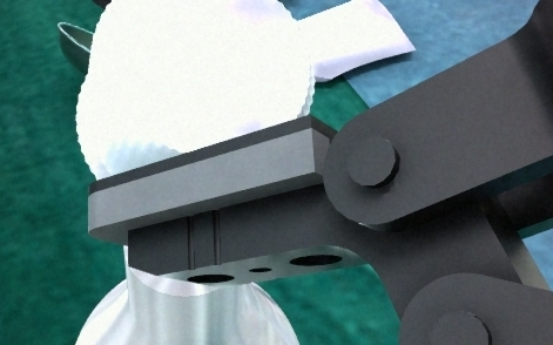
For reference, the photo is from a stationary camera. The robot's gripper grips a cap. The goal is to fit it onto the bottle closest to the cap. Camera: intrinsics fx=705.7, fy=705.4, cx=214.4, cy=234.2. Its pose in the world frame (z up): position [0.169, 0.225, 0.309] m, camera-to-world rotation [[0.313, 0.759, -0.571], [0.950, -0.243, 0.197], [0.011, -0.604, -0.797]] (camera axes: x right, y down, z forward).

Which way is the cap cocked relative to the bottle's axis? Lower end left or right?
left
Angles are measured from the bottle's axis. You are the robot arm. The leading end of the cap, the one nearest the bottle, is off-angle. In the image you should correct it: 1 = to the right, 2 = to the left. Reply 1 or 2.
1
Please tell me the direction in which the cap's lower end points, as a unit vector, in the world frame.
[-0.41, -0.08, -0.91]
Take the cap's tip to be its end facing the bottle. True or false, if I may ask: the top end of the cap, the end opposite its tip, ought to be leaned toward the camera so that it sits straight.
False
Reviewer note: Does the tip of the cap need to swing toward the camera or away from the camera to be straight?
The tip needs to swing 22° toward the camera.
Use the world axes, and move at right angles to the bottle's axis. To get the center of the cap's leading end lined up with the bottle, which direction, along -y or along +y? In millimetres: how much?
0.6 mm +y
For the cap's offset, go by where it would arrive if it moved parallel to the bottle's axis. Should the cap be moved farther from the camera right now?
Yes
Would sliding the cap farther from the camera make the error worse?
No
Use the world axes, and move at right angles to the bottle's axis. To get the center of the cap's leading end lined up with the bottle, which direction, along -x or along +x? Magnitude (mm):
2.6 mm -x
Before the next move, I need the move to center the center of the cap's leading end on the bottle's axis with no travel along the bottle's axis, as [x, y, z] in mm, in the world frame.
[-2.6, 0.6, 0.0]
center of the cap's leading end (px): [182, 124]
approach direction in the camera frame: [-0.01, 0.60, 0.80]
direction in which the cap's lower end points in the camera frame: [-0.21, 0.26, 0.94]
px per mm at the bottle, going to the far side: 3.8
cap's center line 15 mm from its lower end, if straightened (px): [179, 51]
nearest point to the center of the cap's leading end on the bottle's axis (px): [181, 113]
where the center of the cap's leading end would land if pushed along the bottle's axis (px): [186, 253]
